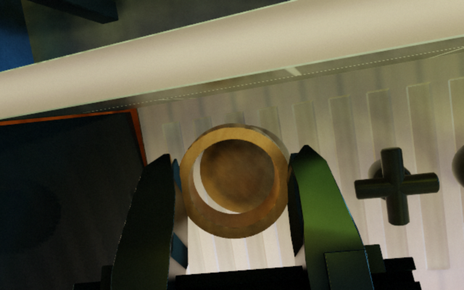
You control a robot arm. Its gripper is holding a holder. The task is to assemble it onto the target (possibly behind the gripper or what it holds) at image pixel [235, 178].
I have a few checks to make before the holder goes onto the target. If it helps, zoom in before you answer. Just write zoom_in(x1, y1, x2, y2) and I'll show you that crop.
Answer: zoom_in(130, 90, 290, 250)
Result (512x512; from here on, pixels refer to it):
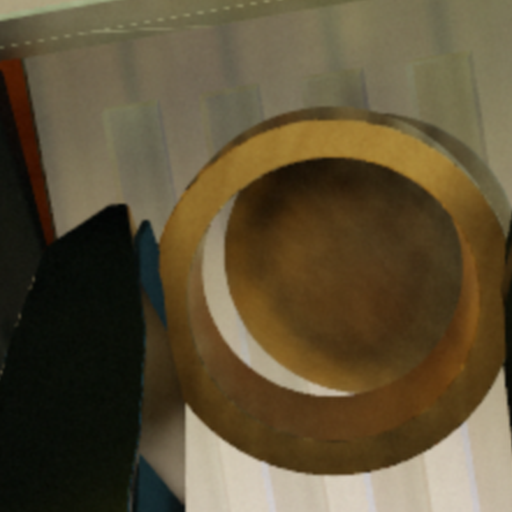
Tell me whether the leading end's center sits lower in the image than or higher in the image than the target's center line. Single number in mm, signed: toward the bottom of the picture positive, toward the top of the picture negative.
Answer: -2
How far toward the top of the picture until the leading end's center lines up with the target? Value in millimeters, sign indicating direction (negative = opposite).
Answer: -2
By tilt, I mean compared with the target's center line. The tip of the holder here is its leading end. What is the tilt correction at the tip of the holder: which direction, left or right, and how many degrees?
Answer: Right, 13°
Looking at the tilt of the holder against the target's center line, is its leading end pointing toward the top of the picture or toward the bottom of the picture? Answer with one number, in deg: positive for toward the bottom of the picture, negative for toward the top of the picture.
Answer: 0
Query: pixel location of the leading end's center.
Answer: [332, 270]
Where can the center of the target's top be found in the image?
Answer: [337, 281]
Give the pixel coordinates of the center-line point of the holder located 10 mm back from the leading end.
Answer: [333, 289]
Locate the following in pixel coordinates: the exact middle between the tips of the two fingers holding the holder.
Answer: [326, 219]
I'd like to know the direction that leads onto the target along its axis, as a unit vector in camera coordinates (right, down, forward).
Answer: [0.23, -0.14, 0.96]
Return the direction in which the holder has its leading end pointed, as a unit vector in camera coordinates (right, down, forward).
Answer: [0.00, -0.14, 0.99]
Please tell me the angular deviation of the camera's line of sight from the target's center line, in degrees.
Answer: 18
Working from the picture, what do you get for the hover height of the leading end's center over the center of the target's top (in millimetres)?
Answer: 5
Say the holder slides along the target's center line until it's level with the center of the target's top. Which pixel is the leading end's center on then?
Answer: [340, 262]
